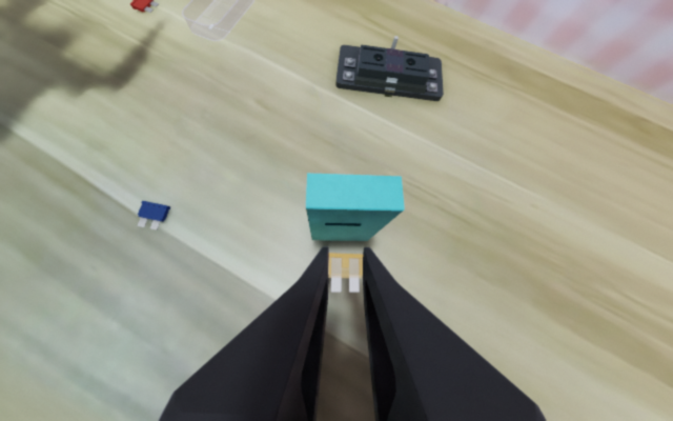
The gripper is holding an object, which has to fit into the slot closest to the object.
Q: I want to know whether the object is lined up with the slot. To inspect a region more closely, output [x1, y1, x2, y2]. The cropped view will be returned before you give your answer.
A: [290, 210, 400, 320]
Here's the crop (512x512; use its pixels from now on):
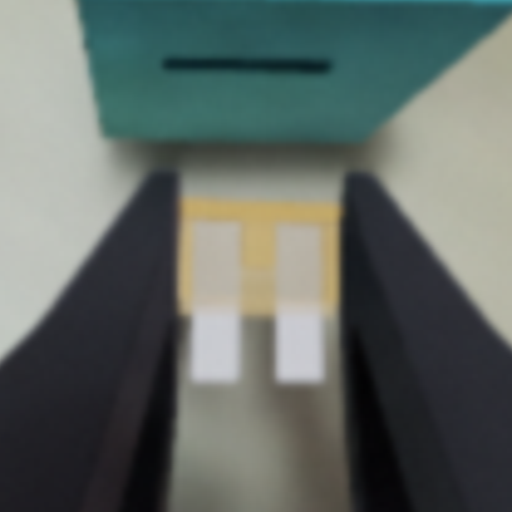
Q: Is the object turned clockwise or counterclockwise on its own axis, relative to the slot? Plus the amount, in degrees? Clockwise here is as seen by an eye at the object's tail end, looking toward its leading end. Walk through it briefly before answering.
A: Across its leading end, its midline runs from (173, 199) to (339, 206)
Matched to the slot, that would run from (172, 201) to (342, 204)
So it's rolled about 9° clockwise
Answer: 9° clockwise
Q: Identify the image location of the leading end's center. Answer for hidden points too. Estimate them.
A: (257, 203)
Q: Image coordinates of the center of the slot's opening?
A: (248, 65)
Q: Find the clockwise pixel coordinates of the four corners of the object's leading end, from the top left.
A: (169, 201), (177, 197), (346, 204), (332, 208)
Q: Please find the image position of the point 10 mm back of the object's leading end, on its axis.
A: (257, 300)
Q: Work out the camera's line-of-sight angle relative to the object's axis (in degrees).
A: 84
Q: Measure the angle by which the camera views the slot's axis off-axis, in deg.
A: 76
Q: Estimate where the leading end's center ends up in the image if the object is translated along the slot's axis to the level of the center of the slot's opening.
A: (256, 64)
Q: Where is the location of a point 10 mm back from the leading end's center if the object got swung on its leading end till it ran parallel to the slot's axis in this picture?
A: (258, 300)
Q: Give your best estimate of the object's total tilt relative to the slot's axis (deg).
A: 1
